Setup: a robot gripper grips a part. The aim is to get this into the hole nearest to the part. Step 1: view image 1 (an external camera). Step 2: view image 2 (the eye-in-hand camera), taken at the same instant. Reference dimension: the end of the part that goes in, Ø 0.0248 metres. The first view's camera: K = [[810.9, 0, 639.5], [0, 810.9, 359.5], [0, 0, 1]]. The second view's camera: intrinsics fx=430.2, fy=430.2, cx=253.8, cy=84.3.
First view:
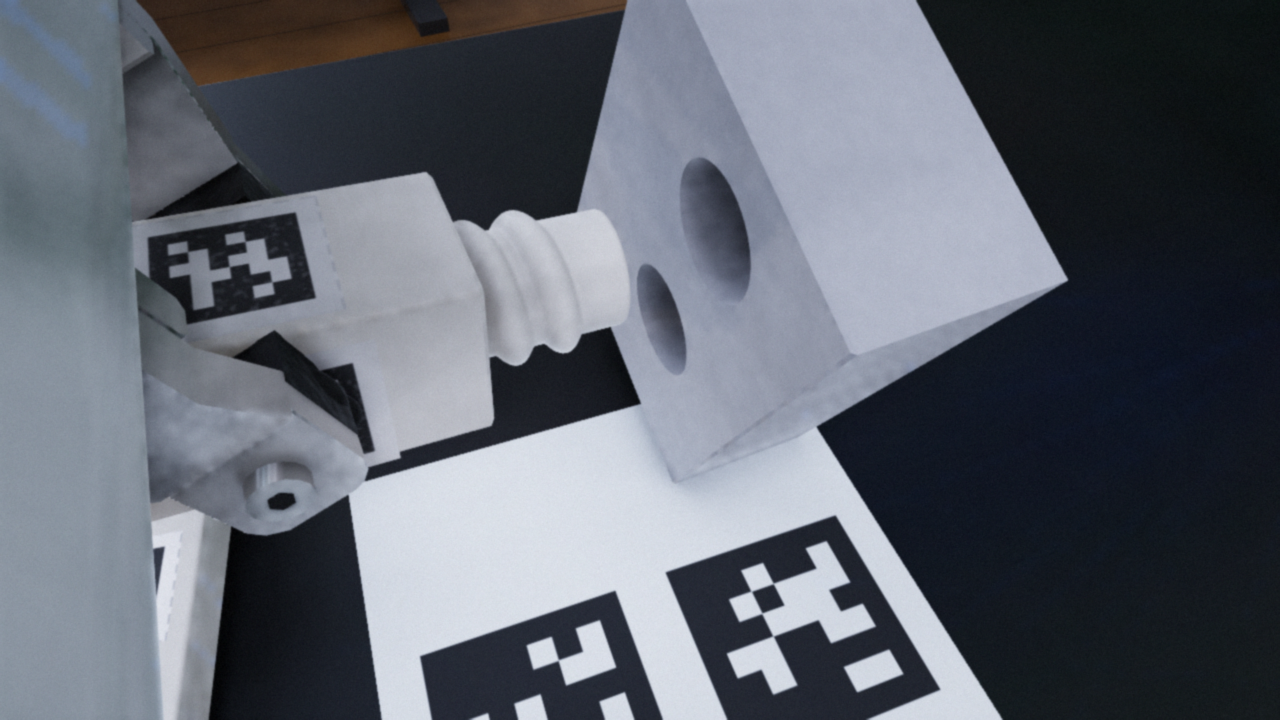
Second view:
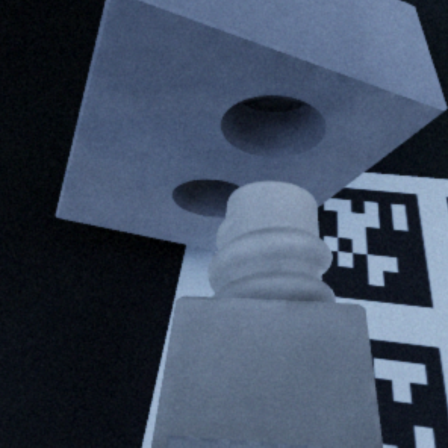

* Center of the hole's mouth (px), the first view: (712, 232)
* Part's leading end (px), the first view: (608, 267)
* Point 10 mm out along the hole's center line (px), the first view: (661, 247)
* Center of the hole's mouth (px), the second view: (273, 129)
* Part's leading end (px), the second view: (272, 204)
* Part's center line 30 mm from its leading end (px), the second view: (268, 358)
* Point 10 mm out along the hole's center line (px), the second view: (272, 163)
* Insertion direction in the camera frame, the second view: [0.05, -0.75, 0.66]
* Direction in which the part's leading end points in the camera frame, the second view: [0.05, -0.70, 0.72]
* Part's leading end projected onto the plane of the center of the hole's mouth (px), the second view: (273, 131)
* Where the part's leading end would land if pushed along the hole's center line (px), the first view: (712, 236)

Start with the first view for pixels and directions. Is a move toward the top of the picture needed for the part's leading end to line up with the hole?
Yes

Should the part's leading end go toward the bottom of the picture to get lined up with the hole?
No

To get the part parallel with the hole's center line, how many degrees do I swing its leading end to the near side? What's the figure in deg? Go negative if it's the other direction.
3

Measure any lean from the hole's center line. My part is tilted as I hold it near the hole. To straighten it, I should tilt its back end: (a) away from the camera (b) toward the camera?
a

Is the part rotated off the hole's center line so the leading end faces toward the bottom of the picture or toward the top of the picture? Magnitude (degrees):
Down, 3°

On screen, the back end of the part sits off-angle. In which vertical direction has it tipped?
Up

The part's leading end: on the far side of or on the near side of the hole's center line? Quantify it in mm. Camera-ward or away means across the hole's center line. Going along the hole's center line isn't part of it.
Far side, 0.5 mm
